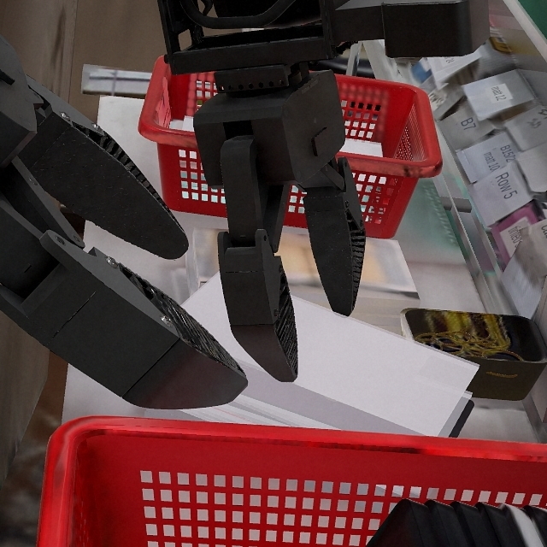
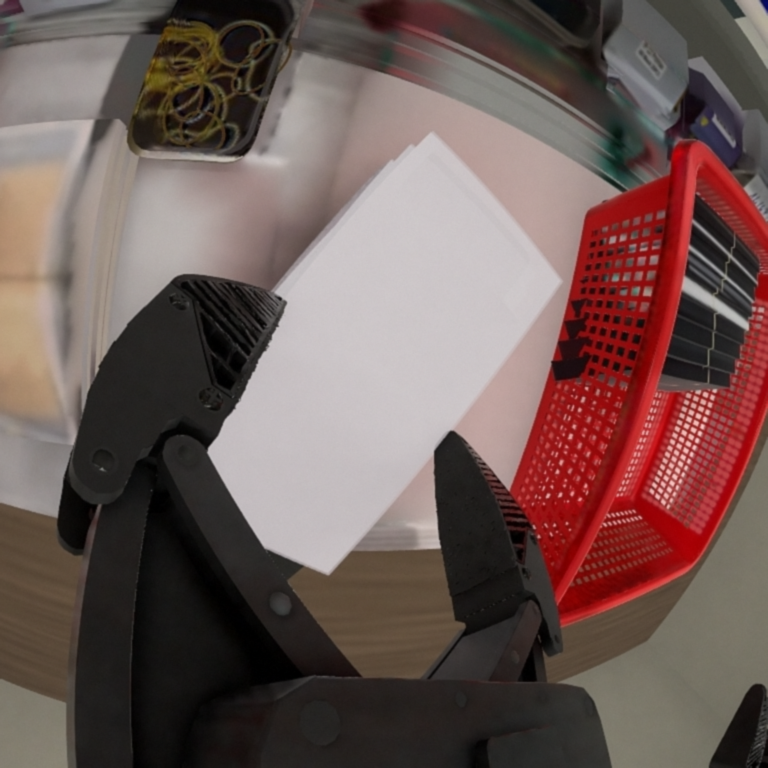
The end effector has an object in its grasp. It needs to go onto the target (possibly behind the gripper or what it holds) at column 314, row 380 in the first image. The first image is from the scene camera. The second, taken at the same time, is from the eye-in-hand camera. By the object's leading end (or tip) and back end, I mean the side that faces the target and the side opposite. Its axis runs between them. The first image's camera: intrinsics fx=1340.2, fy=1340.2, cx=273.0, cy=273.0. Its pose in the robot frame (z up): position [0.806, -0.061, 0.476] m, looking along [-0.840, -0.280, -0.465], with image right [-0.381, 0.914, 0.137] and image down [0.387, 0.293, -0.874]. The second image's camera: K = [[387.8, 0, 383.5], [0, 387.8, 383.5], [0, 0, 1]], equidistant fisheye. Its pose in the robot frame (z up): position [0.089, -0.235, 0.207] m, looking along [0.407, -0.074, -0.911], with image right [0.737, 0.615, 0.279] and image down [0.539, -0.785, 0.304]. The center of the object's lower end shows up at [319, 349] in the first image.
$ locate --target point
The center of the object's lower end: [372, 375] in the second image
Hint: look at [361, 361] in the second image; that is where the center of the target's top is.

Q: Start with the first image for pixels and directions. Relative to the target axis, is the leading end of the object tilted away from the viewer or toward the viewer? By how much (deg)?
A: 1° away

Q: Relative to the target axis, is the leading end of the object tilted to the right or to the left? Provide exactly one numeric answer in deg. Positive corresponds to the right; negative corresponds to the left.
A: -2

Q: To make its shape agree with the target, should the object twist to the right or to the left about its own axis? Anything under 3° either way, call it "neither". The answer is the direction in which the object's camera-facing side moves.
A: neither

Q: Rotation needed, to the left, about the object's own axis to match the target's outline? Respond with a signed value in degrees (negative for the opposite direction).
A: -1
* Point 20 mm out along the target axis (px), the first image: [319, 352]
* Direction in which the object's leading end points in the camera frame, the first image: [-0.17, 0.86, 0.48]
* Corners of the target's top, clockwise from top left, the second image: [411, 142], [538, 274], [325, 541], [171, 461]
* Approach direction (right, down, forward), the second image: [-0.28, -0.30, 0.91]
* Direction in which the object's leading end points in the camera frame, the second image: [-0.31, -0.28, 0.91]
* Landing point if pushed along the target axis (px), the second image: [359, 361]
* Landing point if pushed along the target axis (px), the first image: [314, 379]

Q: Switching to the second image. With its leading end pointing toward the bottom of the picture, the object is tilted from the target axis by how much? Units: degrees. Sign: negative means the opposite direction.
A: 1

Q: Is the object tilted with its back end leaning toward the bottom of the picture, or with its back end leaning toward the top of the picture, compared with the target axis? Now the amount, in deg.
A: 1° up
